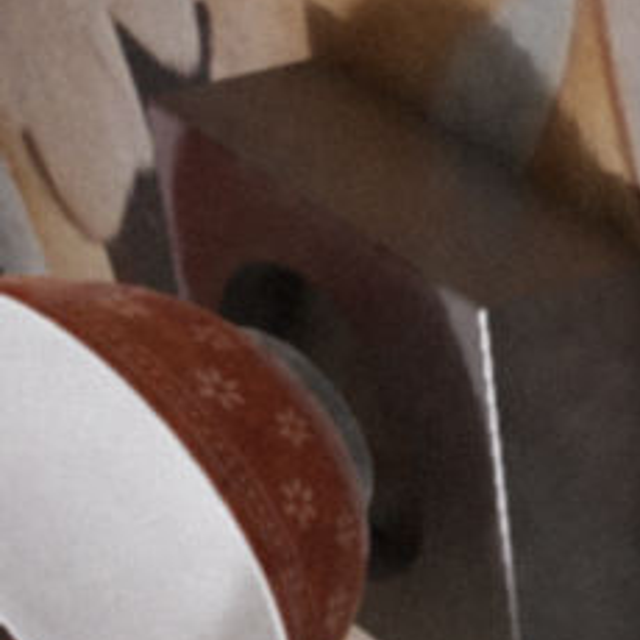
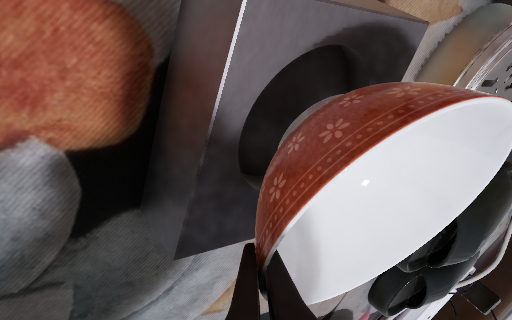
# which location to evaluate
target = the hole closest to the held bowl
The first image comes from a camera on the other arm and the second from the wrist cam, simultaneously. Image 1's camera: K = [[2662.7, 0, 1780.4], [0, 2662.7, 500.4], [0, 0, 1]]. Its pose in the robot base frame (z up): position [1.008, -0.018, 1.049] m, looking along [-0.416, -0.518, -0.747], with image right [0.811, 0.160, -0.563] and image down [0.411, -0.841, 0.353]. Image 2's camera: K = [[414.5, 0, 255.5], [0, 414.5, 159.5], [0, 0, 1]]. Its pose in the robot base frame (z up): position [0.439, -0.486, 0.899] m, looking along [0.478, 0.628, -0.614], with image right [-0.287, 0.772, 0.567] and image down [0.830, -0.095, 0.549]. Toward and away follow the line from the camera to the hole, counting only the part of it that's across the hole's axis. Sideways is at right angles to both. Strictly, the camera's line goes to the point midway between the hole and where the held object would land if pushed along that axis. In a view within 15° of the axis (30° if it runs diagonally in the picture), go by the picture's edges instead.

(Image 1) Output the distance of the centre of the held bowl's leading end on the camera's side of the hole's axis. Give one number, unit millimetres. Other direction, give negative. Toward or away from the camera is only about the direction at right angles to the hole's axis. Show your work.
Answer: Image 1: leading end at (293, 424), hole at (319, 424)
Image 2: leading end at (321, 136), hole at (308, 125)
Let g be the gap along the axis, d the offset away from image 1's camera, and s the offset downward in image 1
s ≈ -1.9 mm
In image 1 it looks 4.4 mm out along the axis: 0.92 g + 0.39 d = 4.4
In image 2 it looks 7.6 mm out along the axis: 0.81 g - 0.51 d - 0.29 s = 7.6
Solving: g = 6.4 mm, d = -3.7 mm
Answer: 3.7
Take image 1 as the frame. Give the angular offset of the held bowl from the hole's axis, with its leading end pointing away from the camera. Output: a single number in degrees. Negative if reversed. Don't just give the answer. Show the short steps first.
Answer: If it were straight, the held bowl would be seen about 67° from end-on
It's seen about 63° from end-on
Its tail end leans 67 - 63 = 4° toward the camera, so its leading end points away from the camera
Answer: 4
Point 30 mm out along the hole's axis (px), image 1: (178, 473)
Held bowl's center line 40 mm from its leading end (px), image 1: (121, 515)
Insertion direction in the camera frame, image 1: [0.56, -0.35, 0.75]
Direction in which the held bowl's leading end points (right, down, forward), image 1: [0.44, -0.48, 0.76]
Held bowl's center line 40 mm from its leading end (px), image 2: (378, 203)
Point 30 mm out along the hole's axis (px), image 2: (357, 162)
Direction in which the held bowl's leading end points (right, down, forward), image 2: [-0.45, -0.68, 0.58]
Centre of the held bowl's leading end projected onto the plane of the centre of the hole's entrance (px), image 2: (312, 128)
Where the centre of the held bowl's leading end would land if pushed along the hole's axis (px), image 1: (322, 414)
